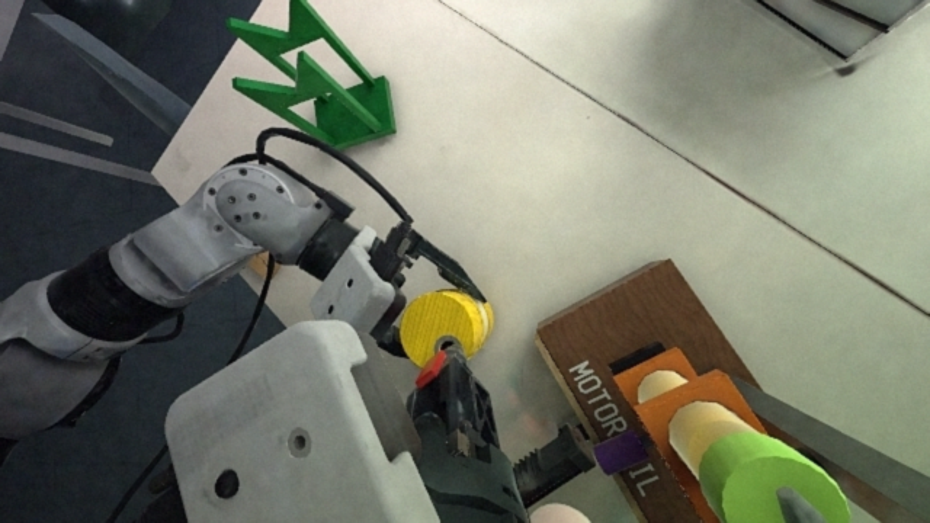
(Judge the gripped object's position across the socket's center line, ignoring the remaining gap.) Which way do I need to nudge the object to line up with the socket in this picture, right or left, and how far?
Left, 8 mm
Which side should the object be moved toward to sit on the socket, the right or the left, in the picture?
left
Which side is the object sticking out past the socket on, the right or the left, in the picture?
right
